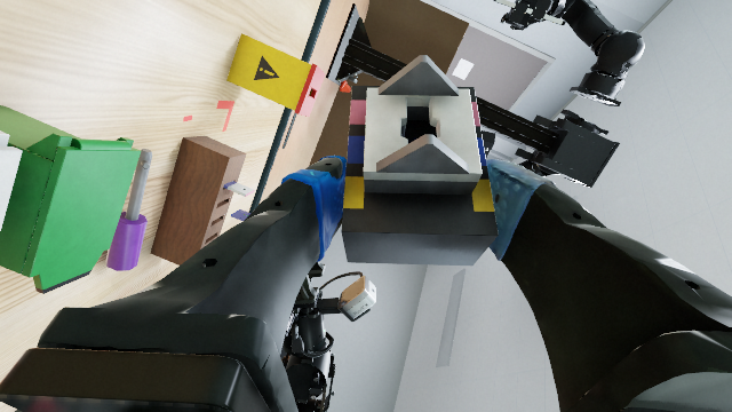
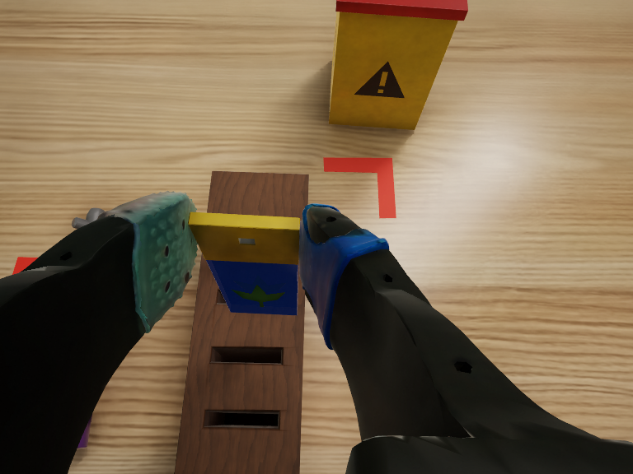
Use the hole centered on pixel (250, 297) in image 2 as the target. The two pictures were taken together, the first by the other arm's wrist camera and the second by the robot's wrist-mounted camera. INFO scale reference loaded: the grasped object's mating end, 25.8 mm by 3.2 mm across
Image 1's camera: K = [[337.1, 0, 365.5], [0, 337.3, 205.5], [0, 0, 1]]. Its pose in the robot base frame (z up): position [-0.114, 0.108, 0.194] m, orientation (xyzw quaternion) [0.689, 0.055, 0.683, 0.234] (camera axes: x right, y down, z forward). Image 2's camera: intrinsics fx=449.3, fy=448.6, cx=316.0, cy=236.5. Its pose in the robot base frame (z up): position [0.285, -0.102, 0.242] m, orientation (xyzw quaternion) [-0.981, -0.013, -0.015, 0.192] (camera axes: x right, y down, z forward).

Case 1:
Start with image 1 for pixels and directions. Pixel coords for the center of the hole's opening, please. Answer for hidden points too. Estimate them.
(223, 203)
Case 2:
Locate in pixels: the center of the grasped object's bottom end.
(235, 212)
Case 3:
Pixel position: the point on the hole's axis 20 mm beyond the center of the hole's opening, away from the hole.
(239, 209)
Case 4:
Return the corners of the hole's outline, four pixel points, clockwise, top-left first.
(218, 203), (229, 197), (228, 202), (216, 208)
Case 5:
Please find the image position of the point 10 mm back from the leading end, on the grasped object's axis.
(243, 215)
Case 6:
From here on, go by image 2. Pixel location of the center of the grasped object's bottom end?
(264, 310)
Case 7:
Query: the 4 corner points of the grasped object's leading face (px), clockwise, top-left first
(231, 304), (297, 307), (297, 315), (230, 312)
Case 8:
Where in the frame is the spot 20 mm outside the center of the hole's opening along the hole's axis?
(245, 284)
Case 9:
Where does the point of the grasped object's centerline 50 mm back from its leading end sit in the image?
(253, 261)
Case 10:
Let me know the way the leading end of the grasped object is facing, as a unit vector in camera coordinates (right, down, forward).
[-0.04, 0.42, 0.90]
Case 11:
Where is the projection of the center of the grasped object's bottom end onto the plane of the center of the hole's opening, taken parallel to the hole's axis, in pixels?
(266, 318)
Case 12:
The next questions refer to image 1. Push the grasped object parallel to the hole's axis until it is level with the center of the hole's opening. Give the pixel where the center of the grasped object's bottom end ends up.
(224, 207)
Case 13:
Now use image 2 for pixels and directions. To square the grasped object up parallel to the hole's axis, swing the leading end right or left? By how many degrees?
Right, 1 deg
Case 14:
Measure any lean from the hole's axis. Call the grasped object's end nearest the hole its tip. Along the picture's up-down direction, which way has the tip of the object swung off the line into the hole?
Downward
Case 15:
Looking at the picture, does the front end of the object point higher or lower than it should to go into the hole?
lower
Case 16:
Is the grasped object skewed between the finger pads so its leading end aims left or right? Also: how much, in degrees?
Right, 2 deg
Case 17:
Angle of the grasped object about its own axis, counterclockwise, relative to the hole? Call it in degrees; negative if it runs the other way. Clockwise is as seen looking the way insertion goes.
-1
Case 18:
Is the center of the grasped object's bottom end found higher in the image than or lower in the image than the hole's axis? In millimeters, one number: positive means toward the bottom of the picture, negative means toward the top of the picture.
8.7
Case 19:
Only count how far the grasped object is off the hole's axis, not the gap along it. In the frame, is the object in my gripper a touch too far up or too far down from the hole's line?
down
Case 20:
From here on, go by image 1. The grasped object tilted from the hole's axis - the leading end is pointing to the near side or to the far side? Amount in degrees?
Far side, 1 deg
